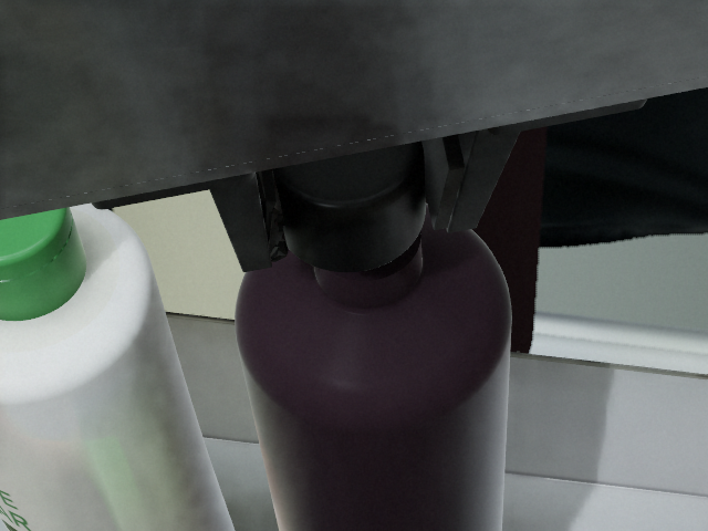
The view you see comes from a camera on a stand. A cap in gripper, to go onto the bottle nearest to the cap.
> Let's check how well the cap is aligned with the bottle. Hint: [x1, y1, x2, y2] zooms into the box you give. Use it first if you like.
[220, 80, 530, 390]
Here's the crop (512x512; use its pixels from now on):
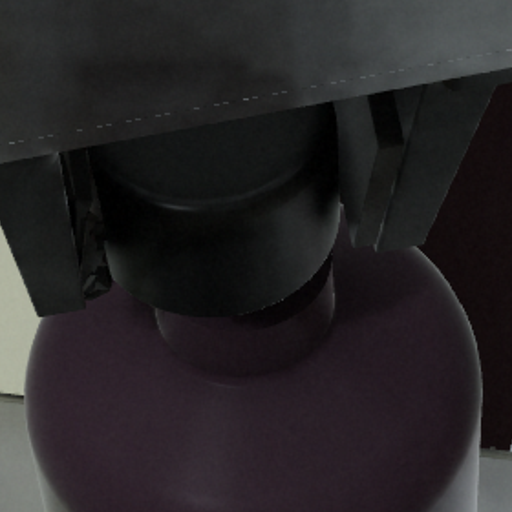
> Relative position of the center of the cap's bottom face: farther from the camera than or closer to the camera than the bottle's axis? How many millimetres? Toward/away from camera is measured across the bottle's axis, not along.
5 mm closer
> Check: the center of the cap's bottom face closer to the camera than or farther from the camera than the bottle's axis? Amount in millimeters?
5 mm closer
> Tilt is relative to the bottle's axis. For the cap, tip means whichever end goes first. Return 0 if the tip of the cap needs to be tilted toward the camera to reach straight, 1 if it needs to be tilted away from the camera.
0
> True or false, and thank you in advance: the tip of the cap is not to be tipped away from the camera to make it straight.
True
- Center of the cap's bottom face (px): (214, 215)
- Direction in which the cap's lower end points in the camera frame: [0.06, 0.56, 0.83]
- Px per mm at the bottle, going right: 7.0
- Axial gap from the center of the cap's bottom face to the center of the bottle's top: 16 mm
